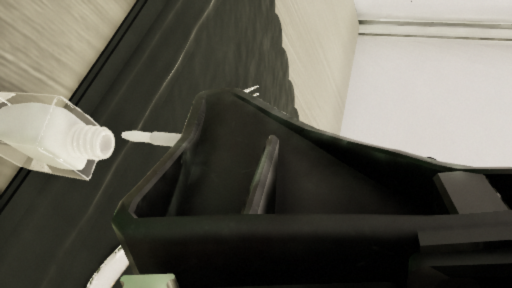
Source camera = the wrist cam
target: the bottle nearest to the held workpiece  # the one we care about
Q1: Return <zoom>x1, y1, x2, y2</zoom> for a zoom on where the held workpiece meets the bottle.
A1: <zoom>70, 80, 180, 190</zoom>
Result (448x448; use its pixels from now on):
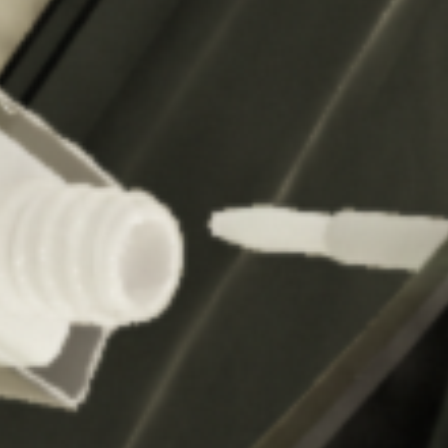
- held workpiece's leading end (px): (218, 224)
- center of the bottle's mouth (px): (148, 262)
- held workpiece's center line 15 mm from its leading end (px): (372, 239)
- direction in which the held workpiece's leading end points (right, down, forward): [-0.93, -0.09, 0.35]
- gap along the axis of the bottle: 5 mm
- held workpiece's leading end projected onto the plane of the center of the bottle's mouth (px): (167, 217)
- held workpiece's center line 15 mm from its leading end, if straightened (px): (372, 242)
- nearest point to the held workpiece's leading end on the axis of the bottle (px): (199, 268)
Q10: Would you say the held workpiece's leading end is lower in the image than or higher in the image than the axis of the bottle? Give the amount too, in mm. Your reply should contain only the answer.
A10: higher, 4 mm
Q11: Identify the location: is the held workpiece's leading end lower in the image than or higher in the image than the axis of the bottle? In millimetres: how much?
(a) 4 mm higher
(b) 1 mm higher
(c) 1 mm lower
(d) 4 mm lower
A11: a
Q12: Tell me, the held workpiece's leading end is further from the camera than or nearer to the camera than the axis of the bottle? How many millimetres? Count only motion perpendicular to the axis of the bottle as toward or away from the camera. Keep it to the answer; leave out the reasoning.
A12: further, 2 mm
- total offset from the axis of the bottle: 4 mm
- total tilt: 1°
